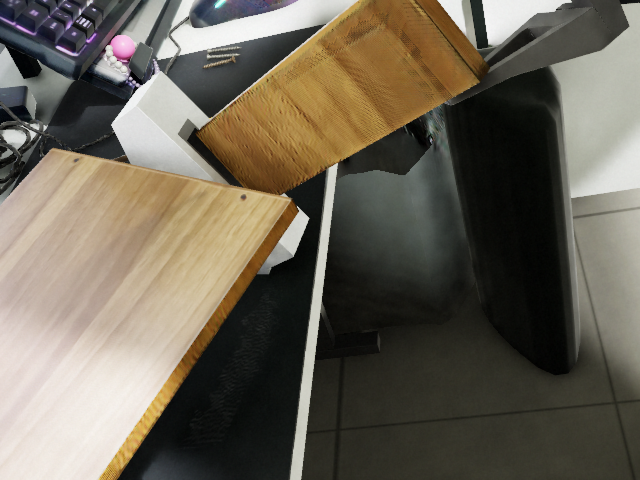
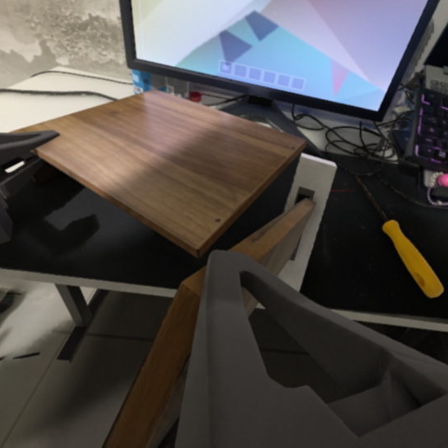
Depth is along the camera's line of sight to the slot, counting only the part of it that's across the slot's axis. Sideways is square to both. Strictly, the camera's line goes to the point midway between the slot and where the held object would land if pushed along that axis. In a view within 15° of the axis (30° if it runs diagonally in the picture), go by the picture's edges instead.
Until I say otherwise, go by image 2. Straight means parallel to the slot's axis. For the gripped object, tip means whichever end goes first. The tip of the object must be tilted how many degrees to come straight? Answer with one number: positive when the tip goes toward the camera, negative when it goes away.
+9°
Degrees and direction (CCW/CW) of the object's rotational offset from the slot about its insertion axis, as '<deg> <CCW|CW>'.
9 CW
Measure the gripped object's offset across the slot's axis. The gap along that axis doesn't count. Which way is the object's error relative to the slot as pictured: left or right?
Right
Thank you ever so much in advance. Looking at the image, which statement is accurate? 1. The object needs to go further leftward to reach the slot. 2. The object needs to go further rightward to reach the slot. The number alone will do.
1
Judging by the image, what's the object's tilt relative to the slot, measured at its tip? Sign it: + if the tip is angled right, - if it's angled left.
11°
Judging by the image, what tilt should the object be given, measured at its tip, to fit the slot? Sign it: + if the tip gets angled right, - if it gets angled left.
-11°
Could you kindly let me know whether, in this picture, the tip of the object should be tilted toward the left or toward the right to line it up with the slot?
The tip should be tilted toward the left.
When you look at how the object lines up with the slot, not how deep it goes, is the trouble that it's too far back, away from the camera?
Yes
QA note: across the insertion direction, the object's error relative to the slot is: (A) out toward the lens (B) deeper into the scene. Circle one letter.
B
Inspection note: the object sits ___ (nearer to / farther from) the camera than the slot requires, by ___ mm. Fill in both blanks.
Farther from, 1.4 mm
